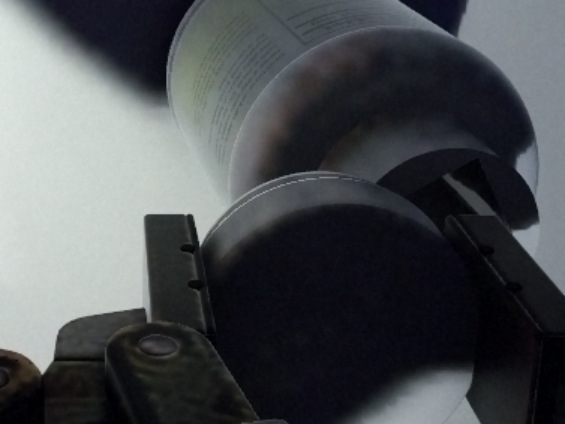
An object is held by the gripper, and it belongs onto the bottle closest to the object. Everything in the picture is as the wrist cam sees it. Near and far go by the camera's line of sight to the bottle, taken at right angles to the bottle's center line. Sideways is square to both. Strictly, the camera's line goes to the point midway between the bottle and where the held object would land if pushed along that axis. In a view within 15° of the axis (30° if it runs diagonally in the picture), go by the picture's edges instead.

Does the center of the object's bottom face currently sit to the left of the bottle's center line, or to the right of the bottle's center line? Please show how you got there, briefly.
Leading end at [314, 287], bottle at [442, 242]
Gap along the axis ≈ 9.7 mm
Pushed straight on, it lands at [295, 257]
Its miss has a component of 125.4 px to the left
Scale that way ≈ 6.41 px/mm
Offset = 125.4 / 6.41 = 19.6 mm
Answer: left
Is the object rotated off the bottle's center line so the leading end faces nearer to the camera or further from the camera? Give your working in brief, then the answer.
If it were straight, the object would be seen about 33° from end-on
It's seen about 27° from end-on
Its tail end leans 33 - 27 = 6° nearer to the camera, so its leading end points further from the camera
Answer: further
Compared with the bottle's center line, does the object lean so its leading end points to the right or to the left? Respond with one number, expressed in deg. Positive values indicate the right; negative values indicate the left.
4
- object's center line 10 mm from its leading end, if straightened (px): [336, 321]
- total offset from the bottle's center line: 23.8 mm
